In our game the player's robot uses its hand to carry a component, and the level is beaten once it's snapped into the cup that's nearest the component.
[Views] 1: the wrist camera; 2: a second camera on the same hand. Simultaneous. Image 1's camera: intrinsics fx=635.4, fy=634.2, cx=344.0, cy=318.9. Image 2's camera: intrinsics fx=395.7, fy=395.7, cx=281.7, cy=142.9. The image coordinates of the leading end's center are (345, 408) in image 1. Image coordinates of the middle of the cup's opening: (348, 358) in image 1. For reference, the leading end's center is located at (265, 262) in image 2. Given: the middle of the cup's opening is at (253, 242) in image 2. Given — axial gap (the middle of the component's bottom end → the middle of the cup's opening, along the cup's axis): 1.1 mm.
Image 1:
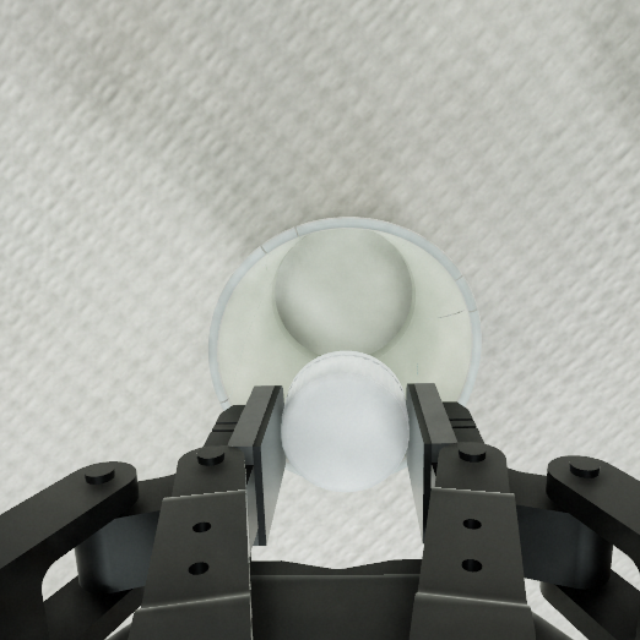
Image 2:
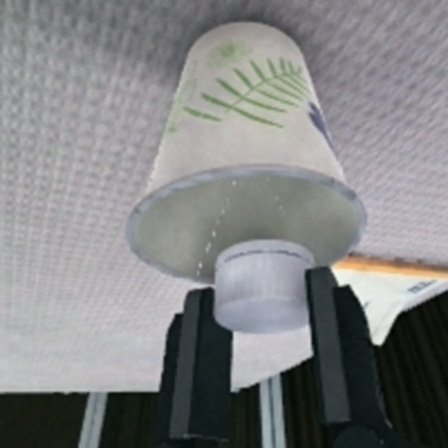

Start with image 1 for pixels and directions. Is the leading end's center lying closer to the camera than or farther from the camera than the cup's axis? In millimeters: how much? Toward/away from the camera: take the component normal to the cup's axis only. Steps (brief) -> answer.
Image 1: leading end at (345, 408), cup at (348, 358)
Image 2: leading end at (265, 262), cup at (253, 242)
Let g be the gap along the axis, d the offset away from image 1's camera, and s the offset to the right in image 1
s ≈ -1.0 mm
In image 1 it looks 13.1 mm out along the axis: 0.33 g + 0.95 d + 0.01 s = 13.1
In image 2 it looks 6.7 mm out along the axis: 0.9 g + 0.41 d - 0.15 s = 6.7
Solving: g = 1.2 mm, d = 13.4 mm
Final answer: farther, 13.4 mm
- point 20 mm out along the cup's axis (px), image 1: (349, 386)
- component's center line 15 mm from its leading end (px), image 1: (344, 430)
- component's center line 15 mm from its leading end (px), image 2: (265, 309)
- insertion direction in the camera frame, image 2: [-0.08, -0.76, 0.64]
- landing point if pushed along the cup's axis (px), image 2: (265, 259)
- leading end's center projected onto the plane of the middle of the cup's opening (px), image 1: (345, 406)
